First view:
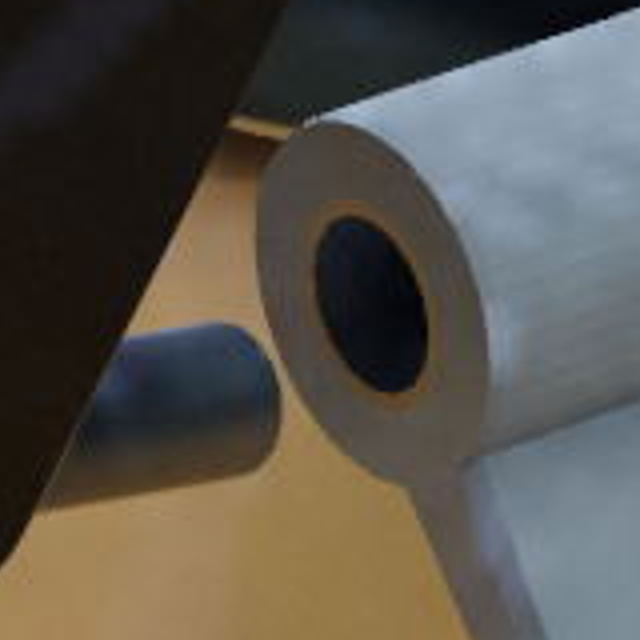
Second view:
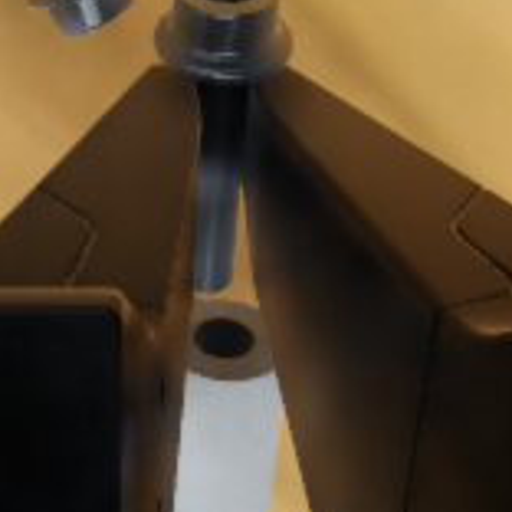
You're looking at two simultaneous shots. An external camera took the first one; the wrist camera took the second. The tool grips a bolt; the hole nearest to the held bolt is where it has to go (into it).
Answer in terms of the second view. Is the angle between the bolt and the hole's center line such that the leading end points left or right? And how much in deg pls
0°

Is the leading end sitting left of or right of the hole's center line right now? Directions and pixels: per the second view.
Left

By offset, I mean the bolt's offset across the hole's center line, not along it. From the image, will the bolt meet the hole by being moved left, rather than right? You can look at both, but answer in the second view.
No

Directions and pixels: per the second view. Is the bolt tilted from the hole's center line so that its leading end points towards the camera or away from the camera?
Away

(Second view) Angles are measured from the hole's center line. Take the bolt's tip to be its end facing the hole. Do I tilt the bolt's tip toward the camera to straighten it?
Yes.

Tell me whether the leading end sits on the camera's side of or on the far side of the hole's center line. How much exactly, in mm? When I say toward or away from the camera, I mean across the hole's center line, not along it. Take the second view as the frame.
Far side, 0.1 mm

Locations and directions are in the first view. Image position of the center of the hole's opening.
(370, 304)

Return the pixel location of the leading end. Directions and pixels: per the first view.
(237, 398)

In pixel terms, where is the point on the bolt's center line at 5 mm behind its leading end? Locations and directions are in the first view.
(130, 416)

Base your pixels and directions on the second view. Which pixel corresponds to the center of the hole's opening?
(224, 338)

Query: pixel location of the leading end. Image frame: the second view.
(206, 276)

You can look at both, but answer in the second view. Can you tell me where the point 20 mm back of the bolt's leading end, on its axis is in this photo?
(216, 130)

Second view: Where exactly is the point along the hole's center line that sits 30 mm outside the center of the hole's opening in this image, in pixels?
(245, 97)

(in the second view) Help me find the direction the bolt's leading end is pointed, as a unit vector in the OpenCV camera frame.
[0.00, 0.82, 0.58]

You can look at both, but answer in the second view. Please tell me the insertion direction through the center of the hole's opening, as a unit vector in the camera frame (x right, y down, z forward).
[-0.02, 0.90, 0.43]

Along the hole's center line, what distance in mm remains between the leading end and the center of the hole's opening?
8.0 mm

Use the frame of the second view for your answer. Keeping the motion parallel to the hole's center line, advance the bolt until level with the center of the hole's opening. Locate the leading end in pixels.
(202, 335)

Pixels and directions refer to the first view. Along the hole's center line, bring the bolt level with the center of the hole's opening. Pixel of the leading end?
(411, 336)
